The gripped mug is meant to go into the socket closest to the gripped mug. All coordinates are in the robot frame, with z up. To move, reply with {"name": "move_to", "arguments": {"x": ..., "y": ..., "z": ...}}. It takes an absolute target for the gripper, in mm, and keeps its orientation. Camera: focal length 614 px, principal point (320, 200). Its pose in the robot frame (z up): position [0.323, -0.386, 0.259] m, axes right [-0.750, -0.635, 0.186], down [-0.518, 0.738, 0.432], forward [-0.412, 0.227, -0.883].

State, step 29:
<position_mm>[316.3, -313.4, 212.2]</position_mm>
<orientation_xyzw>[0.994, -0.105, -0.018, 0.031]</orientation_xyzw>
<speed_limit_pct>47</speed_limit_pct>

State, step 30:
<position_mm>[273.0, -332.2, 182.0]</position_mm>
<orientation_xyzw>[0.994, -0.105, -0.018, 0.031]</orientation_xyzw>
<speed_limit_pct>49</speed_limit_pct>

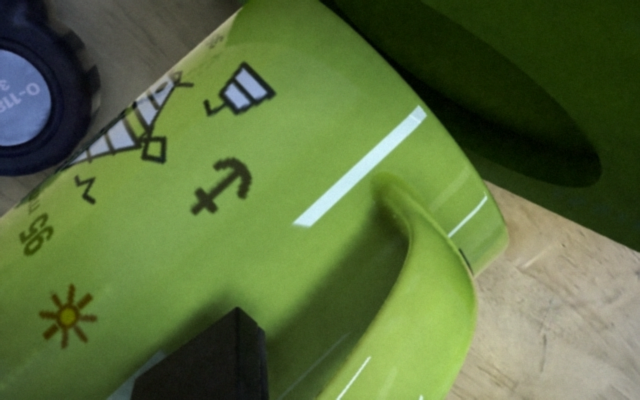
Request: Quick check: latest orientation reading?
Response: [0.994, -0.105, -0.018, 0.031]

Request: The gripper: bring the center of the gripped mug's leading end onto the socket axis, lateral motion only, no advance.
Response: {"name": "move_to", "arguments": {"x": 271.2, "y": -333.6, "z": 187.5}}

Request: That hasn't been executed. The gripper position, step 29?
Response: [316.3, -313.4, 212.2]
